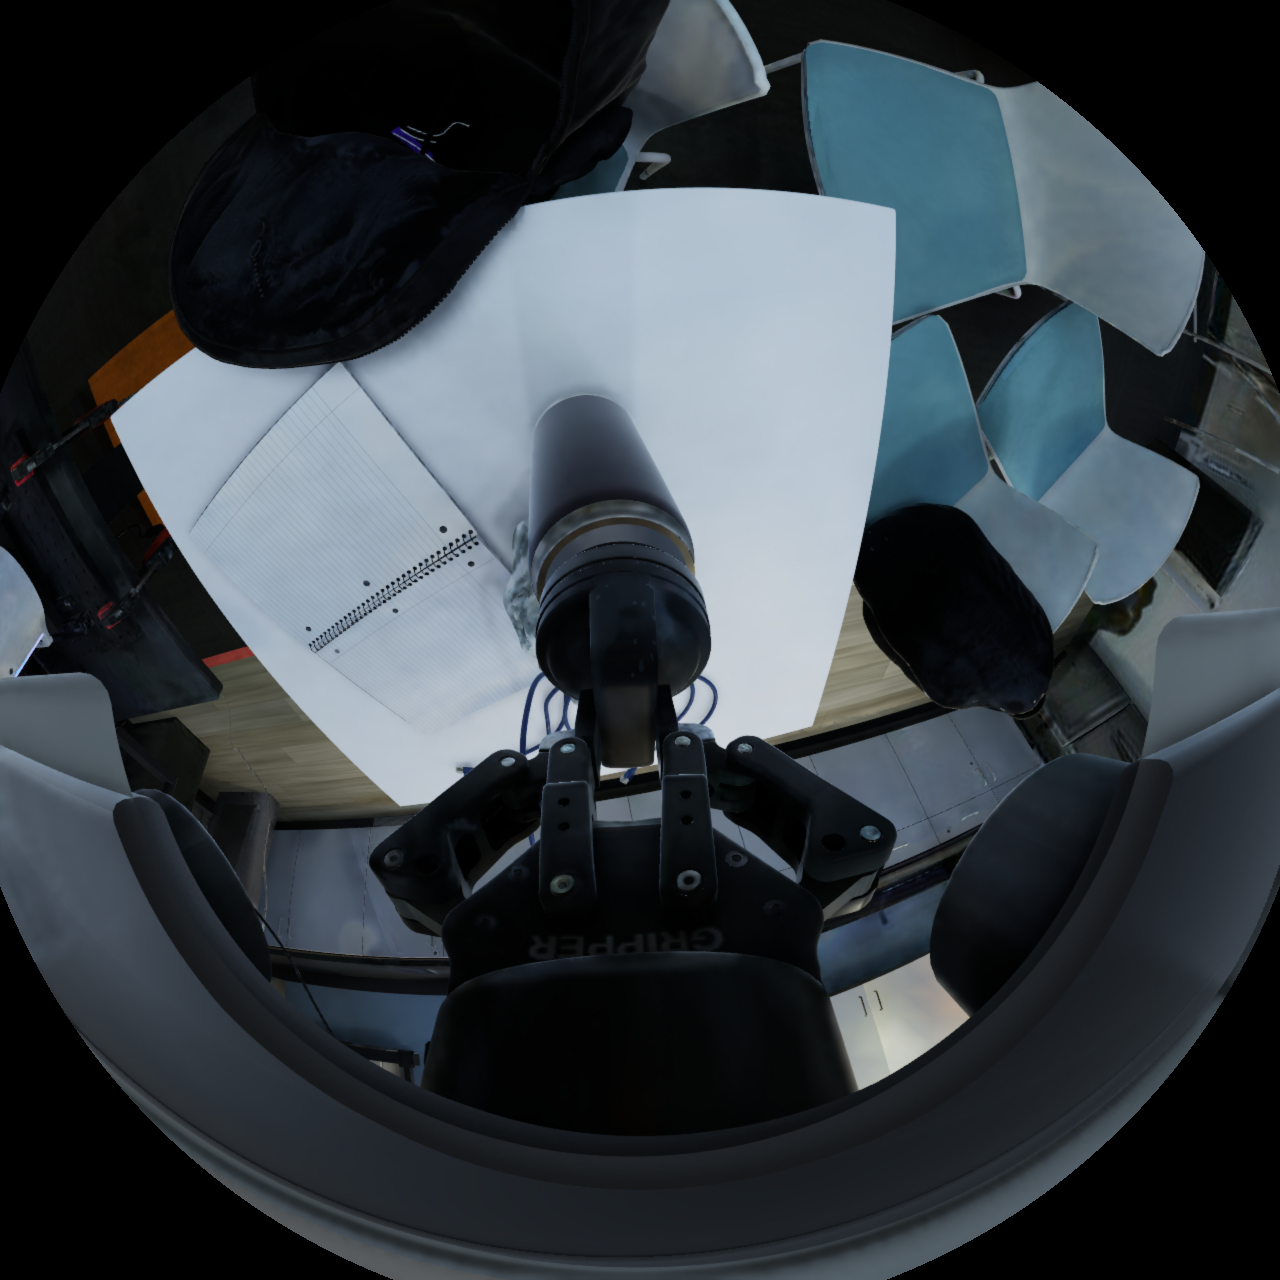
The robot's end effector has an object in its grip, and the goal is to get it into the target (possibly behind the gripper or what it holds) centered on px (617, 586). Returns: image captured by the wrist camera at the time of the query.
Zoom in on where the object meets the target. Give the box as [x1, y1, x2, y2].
[480, 410, 830, 760]
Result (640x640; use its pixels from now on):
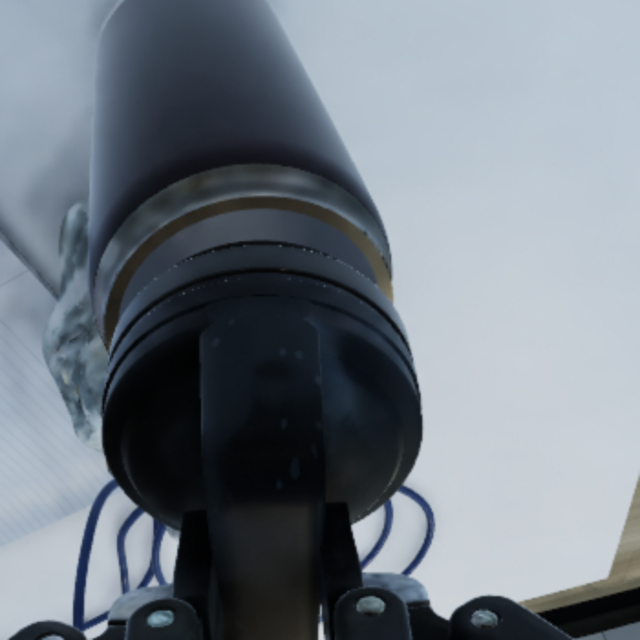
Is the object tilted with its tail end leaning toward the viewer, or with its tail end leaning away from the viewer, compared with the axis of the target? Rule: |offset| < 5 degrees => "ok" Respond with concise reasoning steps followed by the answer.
Leading end at (259, 351)
50 mm back along its center line: (264, 496)
If it were straight, that would be at (293, 495)
The difference has a component of 4.4 px toward the viewer
At about 2.86 px/mm, that's 4.4 / 2.86 = 1.5 mm
Its tail end leans asin(1.5 / 50) = 2° that way, so its leading end points away from the viewer
So: ok
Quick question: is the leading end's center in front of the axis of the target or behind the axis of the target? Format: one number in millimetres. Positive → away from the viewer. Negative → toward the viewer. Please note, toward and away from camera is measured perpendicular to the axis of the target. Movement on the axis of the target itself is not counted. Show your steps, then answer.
Leading end at (259, 351), target at (251, 323)
Gap along the axis ≈ 6.0 mm
Pushed straight in, it lands at (256, 337)
Its miss has a component of 15.4 px away from the viewer
Scale that way ≈ 2.9 px/mm
Offset = 15.4 / 2.9 = 5.3 mm
So: 5.3
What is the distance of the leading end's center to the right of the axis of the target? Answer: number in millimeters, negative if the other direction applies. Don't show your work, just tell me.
0.4
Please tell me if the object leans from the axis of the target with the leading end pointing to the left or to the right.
Right
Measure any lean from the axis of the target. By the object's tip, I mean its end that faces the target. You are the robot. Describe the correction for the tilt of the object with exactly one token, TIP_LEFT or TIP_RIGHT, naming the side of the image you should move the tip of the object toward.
TIP_LEFT
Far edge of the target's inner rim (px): (272, 414)
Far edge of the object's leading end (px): (279, 442)
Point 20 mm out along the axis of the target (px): (262, 372)
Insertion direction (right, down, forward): [-0.18, -0.70, 0.70]
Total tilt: 7 degrees
